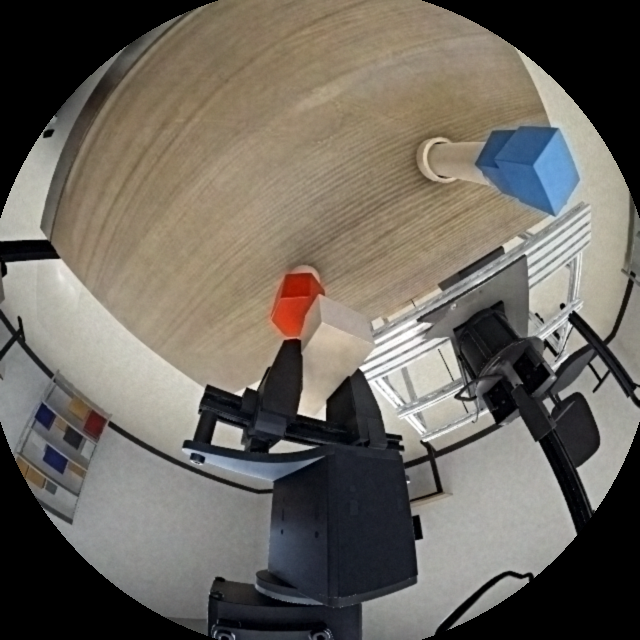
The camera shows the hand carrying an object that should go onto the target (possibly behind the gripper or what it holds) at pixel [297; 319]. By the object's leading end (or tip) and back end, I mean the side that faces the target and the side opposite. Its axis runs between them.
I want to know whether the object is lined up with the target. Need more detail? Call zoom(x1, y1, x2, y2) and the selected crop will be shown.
zoom(240, 280, 410, 450)
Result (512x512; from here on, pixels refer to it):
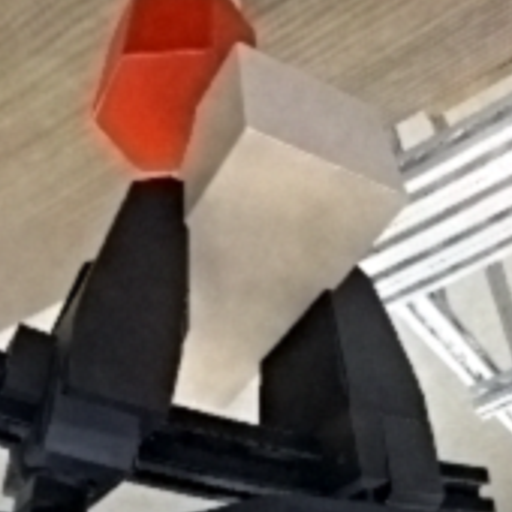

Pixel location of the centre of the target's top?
(174, 118)

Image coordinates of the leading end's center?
(226, 196)

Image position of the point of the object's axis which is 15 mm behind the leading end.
(228, 246)

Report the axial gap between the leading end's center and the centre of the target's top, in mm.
39.9

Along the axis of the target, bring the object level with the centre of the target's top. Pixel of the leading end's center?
(225, 83)

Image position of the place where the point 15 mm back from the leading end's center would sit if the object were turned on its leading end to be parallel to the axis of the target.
(226, 251)

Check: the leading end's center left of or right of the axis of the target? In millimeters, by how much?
12.5 mm right

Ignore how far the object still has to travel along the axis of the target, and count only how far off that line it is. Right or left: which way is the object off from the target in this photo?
It's off to the right.

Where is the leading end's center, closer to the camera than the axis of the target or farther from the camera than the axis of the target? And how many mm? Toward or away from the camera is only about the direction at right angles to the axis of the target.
11.2 mm closer

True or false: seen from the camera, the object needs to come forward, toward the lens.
False

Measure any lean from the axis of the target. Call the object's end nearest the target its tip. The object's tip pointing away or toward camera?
away

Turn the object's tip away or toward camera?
toward

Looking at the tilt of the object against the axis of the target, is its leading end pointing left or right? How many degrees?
1 deg left

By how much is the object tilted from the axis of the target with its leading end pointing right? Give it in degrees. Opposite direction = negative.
-1
